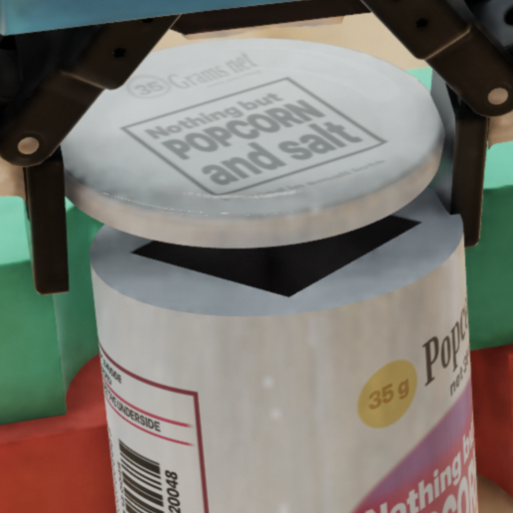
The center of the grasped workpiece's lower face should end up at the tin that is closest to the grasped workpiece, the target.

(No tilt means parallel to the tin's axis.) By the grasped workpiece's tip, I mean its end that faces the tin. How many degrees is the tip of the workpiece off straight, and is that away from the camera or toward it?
5°, away from the camera

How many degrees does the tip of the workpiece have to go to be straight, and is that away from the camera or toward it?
5°, toward the camera

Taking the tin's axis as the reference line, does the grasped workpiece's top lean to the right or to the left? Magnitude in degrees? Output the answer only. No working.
right, 3°

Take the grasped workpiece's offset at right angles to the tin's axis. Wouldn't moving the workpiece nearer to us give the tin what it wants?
Yes

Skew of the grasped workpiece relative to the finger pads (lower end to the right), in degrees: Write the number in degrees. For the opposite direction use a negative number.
0
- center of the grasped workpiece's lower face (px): (246,154)
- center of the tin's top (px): (275,236)
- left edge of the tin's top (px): (88,252)
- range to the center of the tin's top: 63.2 cm
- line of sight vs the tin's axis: 66°

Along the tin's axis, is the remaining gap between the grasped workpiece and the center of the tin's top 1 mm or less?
no
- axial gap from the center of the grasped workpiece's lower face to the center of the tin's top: 13 mm
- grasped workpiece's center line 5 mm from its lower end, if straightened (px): (244,131)
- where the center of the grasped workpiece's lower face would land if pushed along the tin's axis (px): (251,213)
